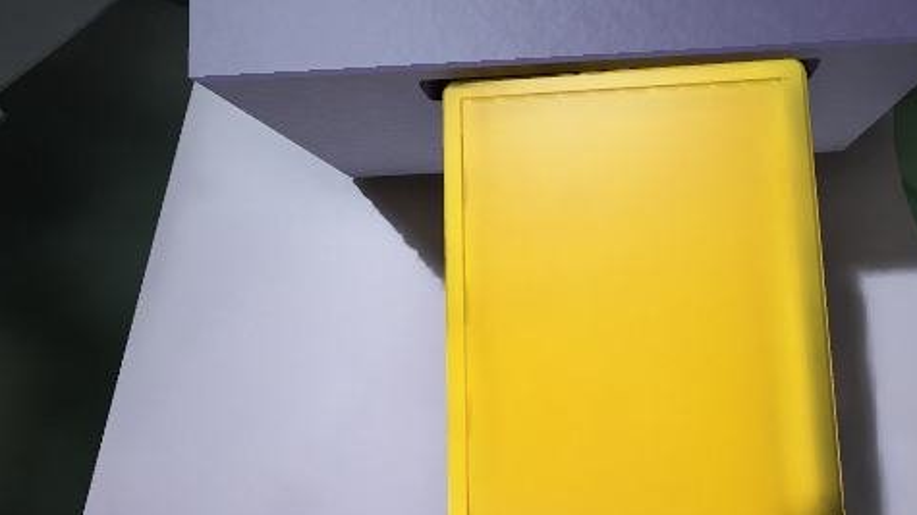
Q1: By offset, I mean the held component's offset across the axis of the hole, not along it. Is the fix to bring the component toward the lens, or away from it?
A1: Away from the lens, 5.1 mm.
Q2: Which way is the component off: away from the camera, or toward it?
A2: toward
